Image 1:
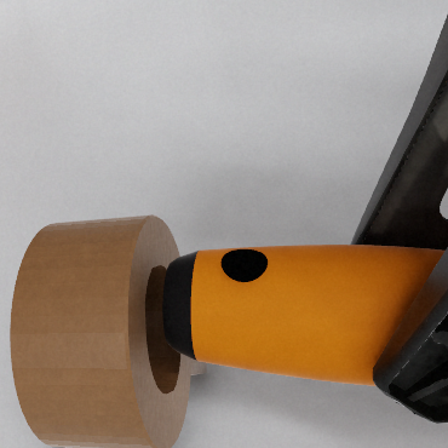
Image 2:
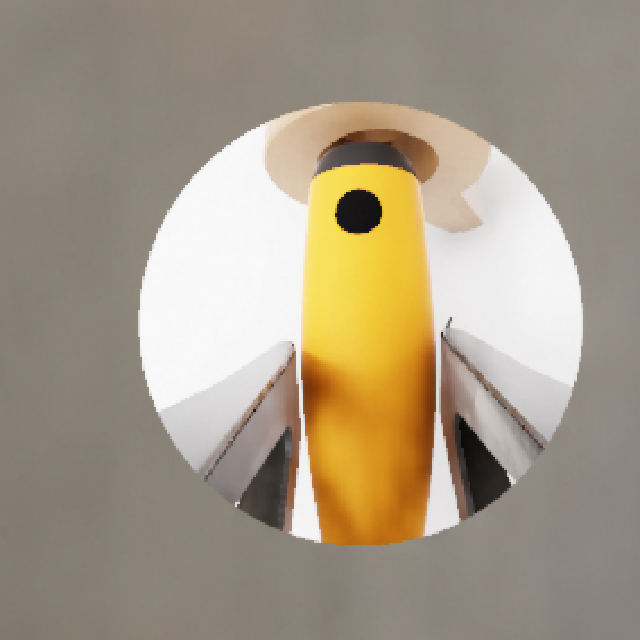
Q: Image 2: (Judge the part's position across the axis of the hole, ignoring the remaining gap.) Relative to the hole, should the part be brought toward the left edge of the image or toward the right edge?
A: It should be brought toward the right edge.
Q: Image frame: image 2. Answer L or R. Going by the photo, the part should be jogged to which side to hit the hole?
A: R
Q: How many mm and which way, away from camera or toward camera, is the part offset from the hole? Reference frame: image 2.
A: 10.0 mm toward the camera.
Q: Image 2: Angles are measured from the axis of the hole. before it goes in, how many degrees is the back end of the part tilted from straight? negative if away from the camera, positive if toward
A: -6°
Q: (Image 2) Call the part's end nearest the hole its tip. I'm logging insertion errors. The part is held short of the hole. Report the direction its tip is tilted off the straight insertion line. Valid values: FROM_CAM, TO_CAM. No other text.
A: TO_CAM
